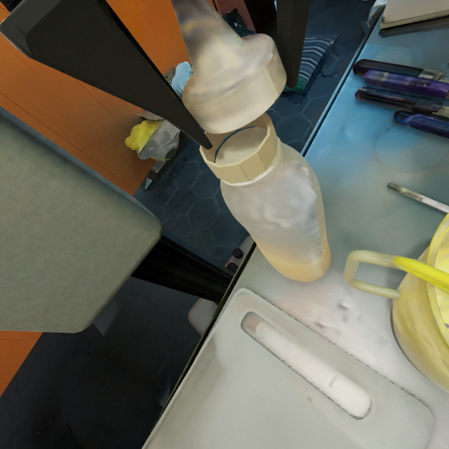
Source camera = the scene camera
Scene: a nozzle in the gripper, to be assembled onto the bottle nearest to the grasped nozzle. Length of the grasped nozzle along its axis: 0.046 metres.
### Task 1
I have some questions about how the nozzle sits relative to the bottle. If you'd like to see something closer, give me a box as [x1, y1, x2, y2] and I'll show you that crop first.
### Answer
[130, 0, 370, 240]
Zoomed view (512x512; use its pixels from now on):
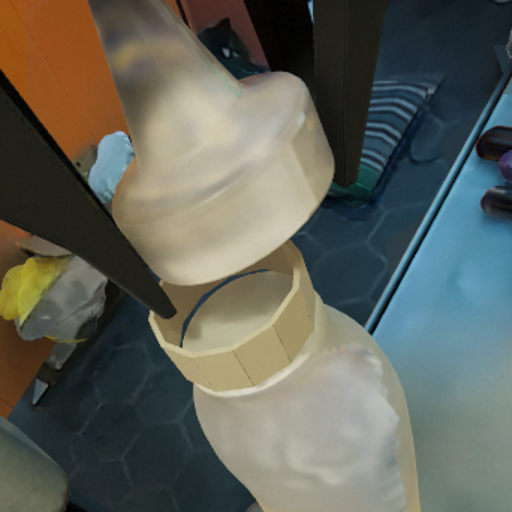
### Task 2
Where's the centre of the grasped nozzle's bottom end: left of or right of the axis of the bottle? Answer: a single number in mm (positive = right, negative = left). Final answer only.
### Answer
10.5
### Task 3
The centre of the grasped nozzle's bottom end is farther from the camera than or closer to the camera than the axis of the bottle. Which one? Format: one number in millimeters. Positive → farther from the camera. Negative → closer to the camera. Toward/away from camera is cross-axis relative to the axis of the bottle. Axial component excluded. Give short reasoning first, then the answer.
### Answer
Leading end at (238, 216), bottle at (220, 287)
Gap along the axis ≈ 10.9 mm
Pushed straight on, it lands at (255, 254)
Its miss has a component of 11.8 px farther from the camera
Scale that way ≈ 2.84 px/mm
Offset = 11.8 / 2.84 = 4.2 mm
Answer: 4.2
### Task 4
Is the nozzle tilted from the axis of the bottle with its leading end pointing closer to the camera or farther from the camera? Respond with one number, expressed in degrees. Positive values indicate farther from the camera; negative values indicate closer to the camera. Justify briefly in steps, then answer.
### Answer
Leading end at (238, 216)
30 mm back along its center line: (168, 67)
If it were straight, that would be at (176, 74)
The difference has a component of 13.5 px farther from the camera
At about 2.64 px/mm, that's 13.5 / 2.64 = 5.1 mm
Its upper end leans asin(5.1 / 30) = 10° that way, so its leading end points closer to the camera
Answer: -10
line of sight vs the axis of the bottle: 50°
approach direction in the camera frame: [0.41, 0.40, 0.82]
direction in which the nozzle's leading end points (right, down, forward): [0.47, 0.52, 0.71]
